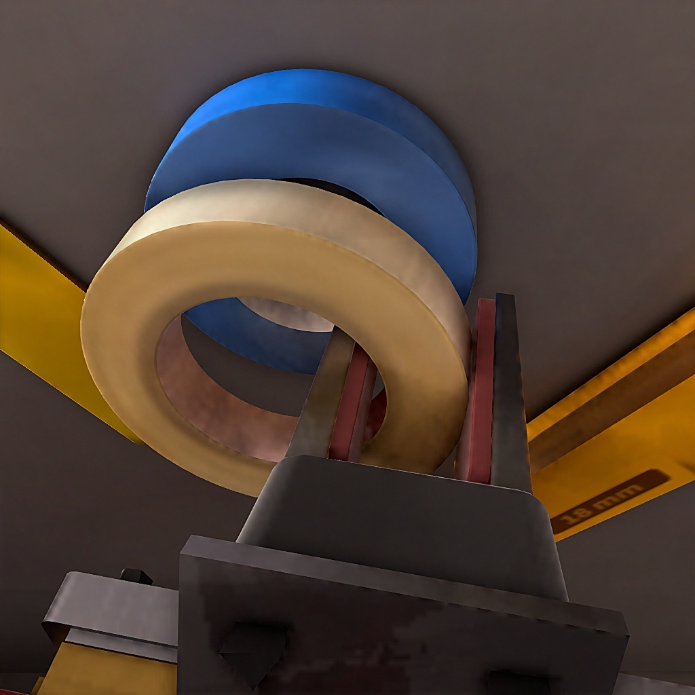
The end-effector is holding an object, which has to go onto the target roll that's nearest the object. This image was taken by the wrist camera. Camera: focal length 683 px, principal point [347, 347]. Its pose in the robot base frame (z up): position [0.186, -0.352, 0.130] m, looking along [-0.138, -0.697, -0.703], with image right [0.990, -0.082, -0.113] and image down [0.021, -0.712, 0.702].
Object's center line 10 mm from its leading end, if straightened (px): [277, 380]
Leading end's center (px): [286, 343]
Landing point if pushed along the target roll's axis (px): [302, 279]

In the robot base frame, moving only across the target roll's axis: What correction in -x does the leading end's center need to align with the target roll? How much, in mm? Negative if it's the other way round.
-1.8
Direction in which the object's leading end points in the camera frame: [0.17, -0.67, 0.72]
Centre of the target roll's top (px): [308, 262]

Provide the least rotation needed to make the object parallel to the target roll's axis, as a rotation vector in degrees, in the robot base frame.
[2, 3, 0]

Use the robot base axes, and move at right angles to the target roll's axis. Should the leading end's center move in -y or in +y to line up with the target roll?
+y

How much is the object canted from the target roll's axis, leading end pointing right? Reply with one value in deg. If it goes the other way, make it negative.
4

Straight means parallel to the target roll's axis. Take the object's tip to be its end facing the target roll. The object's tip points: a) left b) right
b

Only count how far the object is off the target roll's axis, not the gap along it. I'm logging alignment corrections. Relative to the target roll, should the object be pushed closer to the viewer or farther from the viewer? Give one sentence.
It should be pushed closer to the viewer.

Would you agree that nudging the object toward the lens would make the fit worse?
No

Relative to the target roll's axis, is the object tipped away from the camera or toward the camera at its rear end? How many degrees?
Toward, 1°
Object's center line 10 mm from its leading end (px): [274, 378]
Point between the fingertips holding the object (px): [425, 334]

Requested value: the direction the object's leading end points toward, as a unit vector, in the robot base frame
[0.06, -0.04, -1.00]
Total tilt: 4°
